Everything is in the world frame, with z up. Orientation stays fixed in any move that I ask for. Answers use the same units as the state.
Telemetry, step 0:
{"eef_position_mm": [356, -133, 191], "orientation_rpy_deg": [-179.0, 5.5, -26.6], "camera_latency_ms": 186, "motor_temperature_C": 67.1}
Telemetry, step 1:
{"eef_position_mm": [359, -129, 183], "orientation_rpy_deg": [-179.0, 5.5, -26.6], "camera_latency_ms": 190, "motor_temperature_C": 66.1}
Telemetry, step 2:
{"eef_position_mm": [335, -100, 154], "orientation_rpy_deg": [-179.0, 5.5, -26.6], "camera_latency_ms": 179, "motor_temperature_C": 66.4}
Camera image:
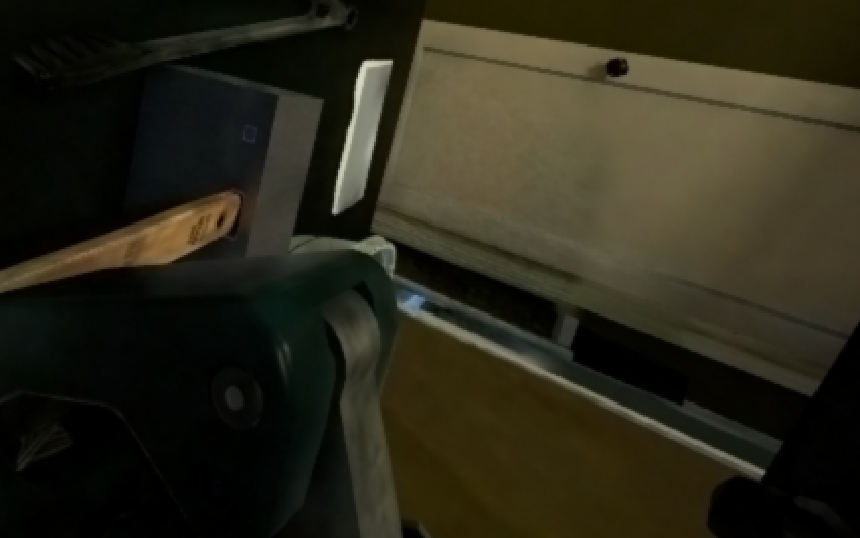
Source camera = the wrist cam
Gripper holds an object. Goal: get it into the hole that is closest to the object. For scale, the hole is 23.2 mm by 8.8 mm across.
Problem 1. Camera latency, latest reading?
179 ms
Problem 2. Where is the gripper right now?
[335, -100, 154]
